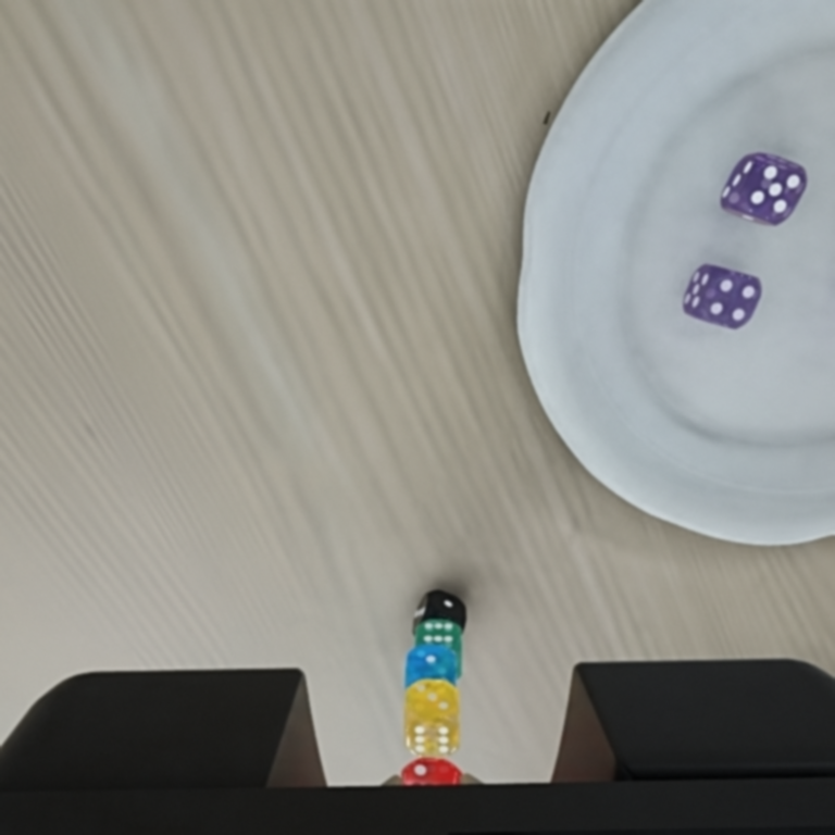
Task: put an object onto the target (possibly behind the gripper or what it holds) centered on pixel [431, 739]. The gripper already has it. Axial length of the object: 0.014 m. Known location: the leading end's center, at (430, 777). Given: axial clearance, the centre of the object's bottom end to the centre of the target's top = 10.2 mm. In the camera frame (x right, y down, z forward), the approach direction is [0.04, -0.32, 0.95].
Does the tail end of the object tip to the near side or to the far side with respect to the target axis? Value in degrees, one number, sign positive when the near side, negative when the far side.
-2
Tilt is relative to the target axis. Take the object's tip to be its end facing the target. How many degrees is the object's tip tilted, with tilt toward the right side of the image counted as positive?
-3°
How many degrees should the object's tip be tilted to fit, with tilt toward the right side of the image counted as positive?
3°
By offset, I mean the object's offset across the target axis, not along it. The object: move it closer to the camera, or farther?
Closer
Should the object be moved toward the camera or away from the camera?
toward the camera
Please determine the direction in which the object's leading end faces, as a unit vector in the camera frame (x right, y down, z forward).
[0.00, -0.36, 0.93]
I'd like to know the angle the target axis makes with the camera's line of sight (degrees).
46°
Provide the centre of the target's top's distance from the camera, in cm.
17.6 cm
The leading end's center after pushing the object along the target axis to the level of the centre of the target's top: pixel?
(431, 741)
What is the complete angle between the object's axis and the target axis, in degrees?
3°
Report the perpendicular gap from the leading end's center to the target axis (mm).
0.7 mm
